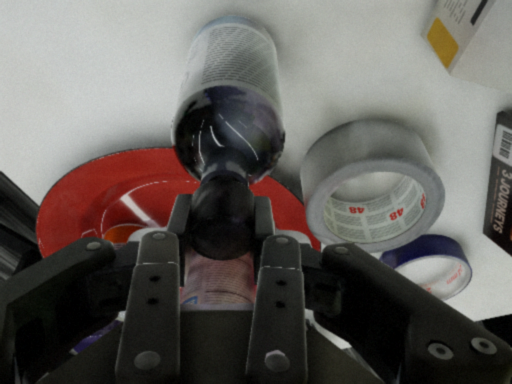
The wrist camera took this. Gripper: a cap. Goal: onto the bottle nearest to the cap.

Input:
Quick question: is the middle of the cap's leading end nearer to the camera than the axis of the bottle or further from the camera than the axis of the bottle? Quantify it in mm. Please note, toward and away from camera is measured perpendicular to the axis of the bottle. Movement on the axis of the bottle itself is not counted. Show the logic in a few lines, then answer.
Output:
Leading end at (223, 203), bottle at (224, 188)
Gap along the axis ≈ 15.9 mm
Pushed straight on, it lands at (225, 178)
Its miss has a component of 10.4 px nearer to the camera
Scale that way ≈ 1.67 px/mm
Offset = 10.4 / 1.67 = 6.2 mm
Final answer: 6.2 mm nearer
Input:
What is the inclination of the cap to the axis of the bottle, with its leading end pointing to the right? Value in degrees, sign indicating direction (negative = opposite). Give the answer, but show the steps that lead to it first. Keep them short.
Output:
Leading end at (223, 203)
20 mm back along its center line: (222, 238)
If it were straight, that would be at (221, 239)
The difference has a component of 1.1 px to the right
At about 2.63 px/mm, that's 1.1 / 2.63 = 0.4 mm
Its tail end leans asin(0.4 / 20) = 1° that way, so its leading end points to the left
Final answer: -1
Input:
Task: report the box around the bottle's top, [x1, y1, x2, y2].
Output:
[199, 169, 248, 206]
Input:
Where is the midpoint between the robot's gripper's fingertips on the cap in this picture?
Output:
(223, 218)
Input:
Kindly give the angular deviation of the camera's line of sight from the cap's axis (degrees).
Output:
43
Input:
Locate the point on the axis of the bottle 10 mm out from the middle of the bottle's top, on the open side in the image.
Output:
(223, 203)
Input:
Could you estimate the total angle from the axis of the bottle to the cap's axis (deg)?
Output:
2
